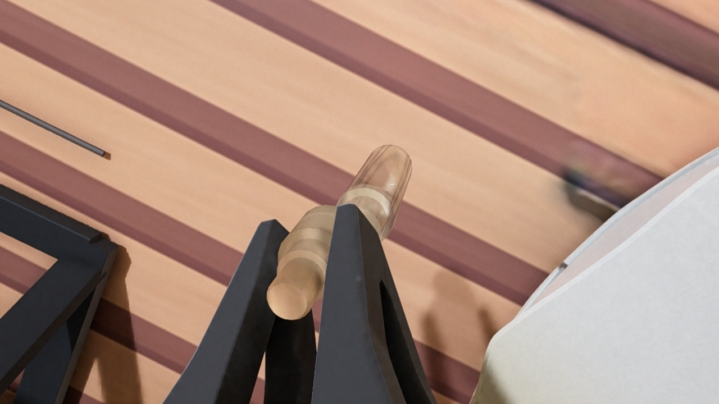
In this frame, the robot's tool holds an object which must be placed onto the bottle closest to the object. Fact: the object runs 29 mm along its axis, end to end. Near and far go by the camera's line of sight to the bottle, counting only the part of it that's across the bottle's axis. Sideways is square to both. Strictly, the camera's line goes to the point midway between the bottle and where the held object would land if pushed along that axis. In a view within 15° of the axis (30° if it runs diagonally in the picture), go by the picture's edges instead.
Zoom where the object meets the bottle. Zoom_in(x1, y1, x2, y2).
zoom_in(270, 180, 440, 350)
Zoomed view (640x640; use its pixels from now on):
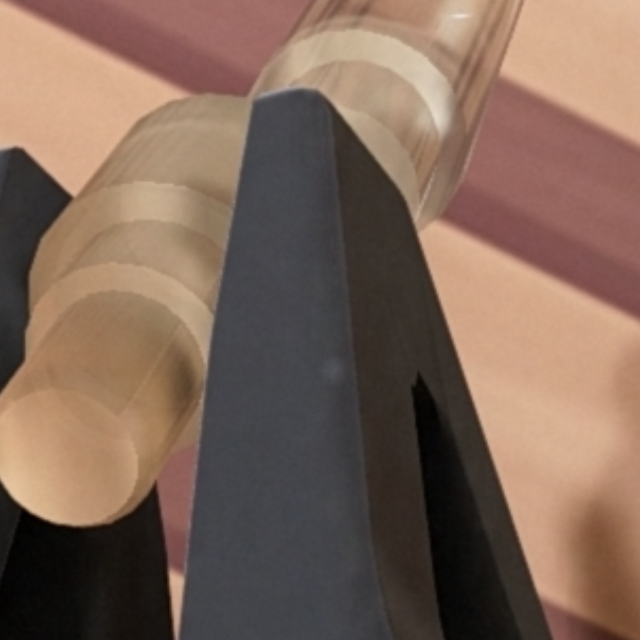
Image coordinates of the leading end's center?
[224, 213]
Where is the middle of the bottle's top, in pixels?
[327, 193]
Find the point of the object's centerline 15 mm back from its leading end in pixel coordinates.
[149, 327]
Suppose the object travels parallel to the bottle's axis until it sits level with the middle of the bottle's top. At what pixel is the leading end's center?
[246, 179]
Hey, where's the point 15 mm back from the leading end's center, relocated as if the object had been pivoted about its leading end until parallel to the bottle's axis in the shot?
[166, 304]
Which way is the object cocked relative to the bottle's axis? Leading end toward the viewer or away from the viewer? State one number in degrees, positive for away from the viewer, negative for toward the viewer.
-6
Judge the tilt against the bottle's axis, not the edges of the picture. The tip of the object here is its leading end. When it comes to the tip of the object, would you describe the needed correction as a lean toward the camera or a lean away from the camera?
Away
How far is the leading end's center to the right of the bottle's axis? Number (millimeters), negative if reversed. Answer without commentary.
-4.4
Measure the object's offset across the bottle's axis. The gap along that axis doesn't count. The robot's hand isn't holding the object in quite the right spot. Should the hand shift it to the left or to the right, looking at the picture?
It should shift it to the right.
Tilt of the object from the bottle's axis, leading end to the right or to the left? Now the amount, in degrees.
1 degree right
